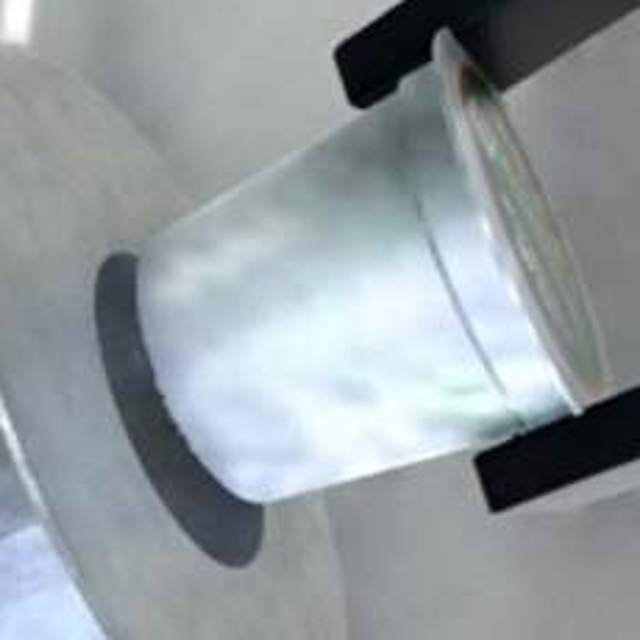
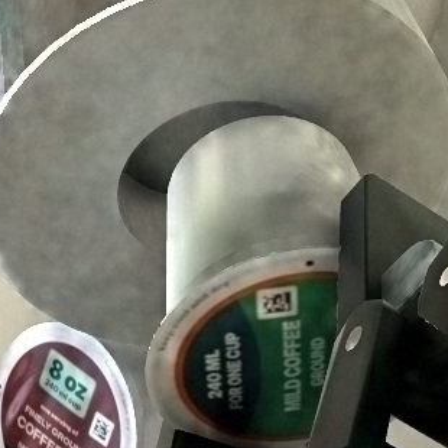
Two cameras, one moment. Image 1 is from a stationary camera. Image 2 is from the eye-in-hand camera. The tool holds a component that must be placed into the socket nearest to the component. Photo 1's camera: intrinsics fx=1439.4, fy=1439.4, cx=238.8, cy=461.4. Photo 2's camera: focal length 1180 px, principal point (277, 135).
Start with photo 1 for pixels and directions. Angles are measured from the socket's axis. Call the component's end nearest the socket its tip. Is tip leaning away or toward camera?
away
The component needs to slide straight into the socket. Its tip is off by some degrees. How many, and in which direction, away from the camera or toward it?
4 degrees, away from the camera.
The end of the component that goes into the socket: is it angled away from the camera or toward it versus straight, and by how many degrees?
Away from the camera, 4°
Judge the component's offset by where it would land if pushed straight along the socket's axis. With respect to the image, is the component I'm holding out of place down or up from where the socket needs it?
up
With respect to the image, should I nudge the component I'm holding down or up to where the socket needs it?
down
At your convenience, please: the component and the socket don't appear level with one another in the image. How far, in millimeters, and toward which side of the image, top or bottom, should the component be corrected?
Toward the bottom, 3.1 mm
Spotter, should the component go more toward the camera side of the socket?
Yes
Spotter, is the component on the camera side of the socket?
No
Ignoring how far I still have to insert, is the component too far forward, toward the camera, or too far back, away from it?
It's too far back.
